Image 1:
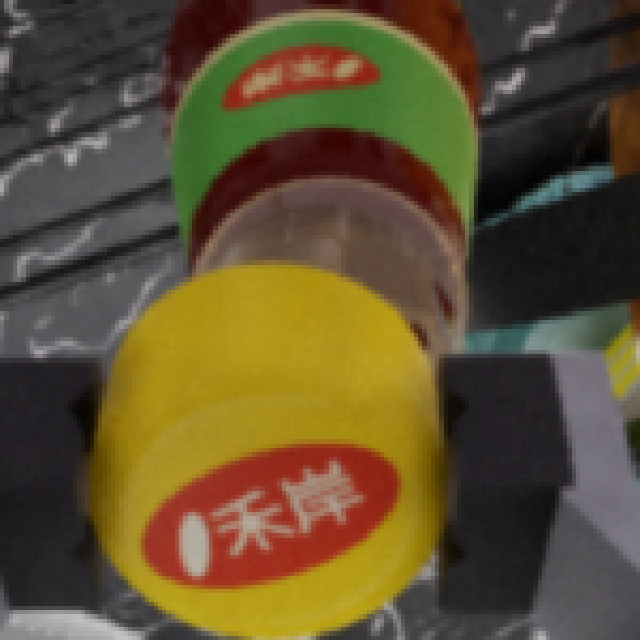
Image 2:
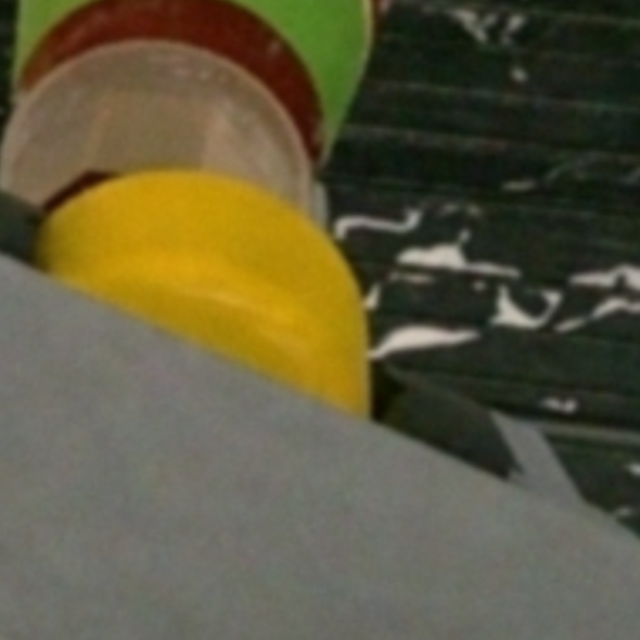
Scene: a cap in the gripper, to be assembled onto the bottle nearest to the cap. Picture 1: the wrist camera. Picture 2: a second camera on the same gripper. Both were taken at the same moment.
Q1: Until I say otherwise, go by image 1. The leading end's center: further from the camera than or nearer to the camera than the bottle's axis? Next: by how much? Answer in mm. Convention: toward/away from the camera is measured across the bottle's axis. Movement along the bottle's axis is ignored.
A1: Nearer, 0.5 mm
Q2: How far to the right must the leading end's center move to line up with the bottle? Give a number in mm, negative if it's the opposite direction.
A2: 5.7
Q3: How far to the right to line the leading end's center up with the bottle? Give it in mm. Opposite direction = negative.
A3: 5.7
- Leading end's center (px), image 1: (271, 407)
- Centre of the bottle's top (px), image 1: (331, 397)
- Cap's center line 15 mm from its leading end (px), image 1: (268, 504)
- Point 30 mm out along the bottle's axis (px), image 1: (335, 601)
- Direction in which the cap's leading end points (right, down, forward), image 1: [0.08, -0.47, 0.88]
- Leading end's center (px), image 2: (183, 333)
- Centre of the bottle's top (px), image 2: (129, 284)
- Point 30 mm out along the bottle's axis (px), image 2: (75, 508)
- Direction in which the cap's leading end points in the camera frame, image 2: [0.10, -0.37, 0.93]
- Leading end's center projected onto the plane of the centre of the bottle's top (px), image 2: (186, 316)
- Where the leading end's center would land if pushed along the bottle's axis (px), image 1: (272, 392)
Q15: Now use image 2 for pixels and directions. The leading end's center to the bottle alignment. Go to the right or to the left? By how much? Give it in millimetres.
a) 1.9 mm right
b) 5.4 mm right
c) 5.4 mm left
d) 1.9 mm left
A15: c
